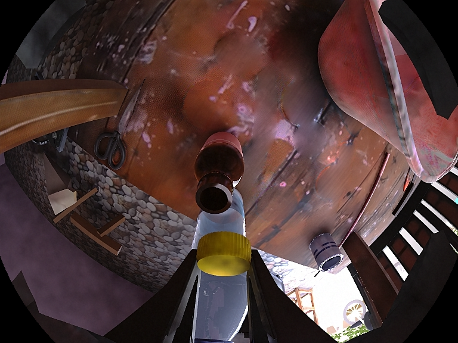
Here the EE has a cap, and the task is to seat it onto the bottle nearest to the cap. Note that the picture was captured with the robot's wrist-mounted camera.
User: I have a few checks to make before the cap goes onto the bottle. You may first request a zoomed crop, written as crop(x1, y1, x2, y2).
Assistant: crop(150, 150, 300, 300)
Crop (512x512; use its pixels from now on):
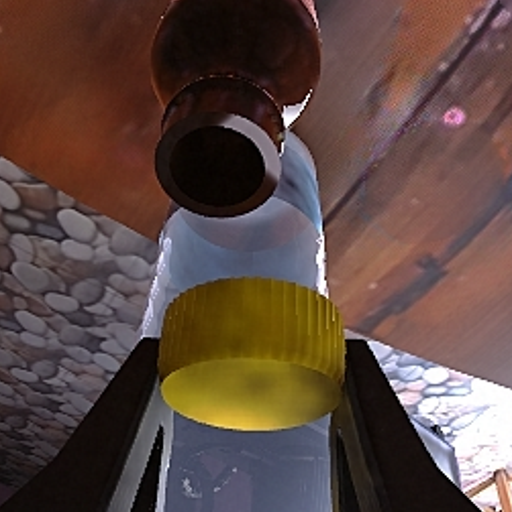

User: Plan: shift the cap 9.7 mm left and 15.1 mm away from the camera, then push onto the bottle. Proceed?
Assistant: Not yet. That move goes the wrong way. Swing the cap's back end 10° toward the camera, pivoting on its leading end. Shift the cap 9.7 mm left and 15.1 mm toward the camera. Then guide it straight on.

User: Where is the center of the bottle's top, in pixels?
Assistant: (216, 168)

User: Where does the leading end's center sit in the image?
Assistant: (253, 328)

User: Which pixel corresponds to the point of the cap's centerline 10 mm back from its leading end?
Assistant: (251, 378)

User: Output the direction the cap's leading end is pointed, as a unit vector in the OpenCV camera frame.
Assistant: [0.01, -0.54, 0.84]

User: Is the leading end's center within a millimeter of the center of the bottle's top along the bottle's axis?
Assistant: No

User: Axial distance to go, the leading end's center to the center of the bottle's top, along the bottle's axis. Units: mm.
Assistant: 27.5 mm

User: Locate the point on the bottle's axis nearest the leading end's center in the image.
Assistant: (201, 260)

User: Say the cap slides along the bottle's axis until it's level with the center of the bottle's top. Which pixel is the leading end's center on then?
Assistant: (258, 231)

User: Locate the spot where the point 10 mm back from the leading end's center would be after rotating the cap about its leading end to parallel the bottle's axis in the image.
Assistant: (251, 372)

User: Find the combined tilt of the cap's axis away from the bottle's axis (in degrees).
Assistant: 10°
